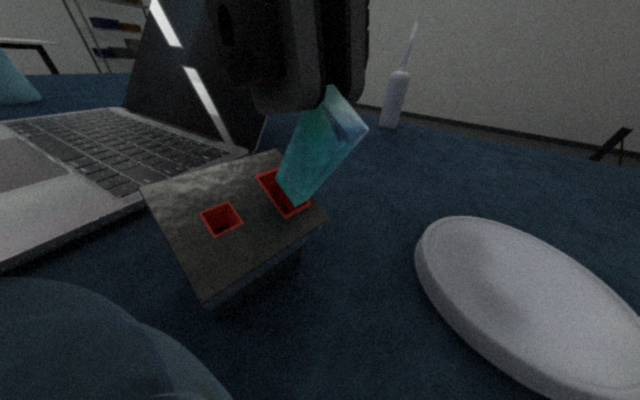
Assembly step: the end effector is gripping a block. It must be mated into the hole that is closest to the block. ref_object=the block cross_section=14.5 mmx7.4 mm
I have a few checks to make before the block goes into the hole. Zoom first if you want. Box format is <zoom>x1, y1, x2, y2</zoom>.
<zoom>160, 0, 400, 240</zoom>
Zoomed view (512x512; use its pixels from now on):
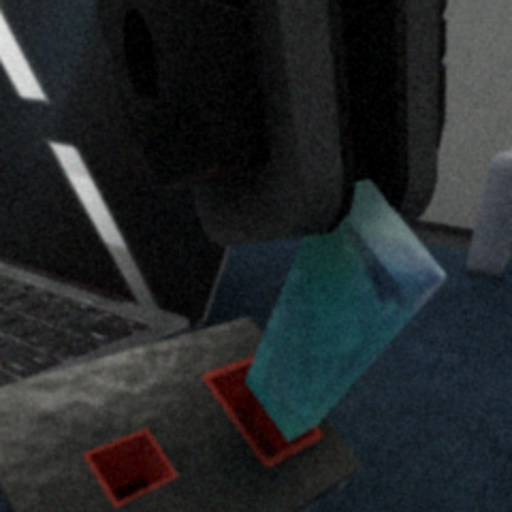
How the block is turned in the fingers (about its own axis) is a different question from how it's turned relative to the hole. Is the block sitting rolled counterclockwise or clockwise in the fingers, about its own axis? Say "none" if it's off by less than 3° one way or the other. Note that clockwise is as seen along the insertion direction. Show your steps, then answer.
Across its leading end, its midline runs from (259,373) to (303,433)
Square in the fingers, that would run from (262,372) to (300,435)
So it's rolled about 6° counterclockwise
So: Counterclockwise
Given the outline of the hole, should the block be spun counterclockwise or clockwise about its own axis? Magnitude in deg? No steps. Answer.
3° clockwise
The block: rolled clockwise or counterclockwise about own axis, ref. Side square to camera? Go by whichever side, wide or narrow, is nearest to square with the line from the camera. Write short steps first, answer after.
Across its leading end, its midline runs from (259,373) to (303,433)
Square to the camera, that would run from (248,382) to (313,423)
So it's rolled about 25° clockwise
So: Clockwise
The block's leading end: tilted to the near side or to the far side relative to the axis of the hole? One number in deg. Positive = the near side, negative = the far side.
-6
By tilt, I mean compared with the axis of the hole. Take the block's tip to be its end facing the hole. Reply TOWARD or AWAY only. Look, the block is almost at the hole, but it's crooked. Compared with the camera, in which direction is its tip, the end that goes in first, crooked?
AWAY
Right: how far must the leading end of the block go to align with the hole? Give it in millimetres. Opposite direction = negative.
-2.7
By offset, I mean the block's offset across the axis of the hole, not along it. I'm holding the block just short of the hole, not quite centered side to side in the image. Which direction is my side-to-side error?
Rightward.
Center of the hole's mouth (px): (264,406)
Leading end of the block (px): (281,403)
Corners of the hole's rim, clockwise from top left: (209,378), (262,359), (316,432), (266,459)
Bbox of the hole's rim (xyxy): [209, 359, 316, 459]
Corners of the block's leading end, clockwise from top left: (243,381), (274,366), (317,425), (288,443)
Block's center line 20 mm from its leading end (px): (316,346)
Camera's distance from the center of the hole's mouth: 8.3 cm
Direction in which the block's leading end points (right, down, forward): [-0.39, 0.38, 0.84]
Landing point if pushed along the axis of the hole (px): (276,413)
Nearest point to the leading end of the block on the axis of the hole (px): (268,395)
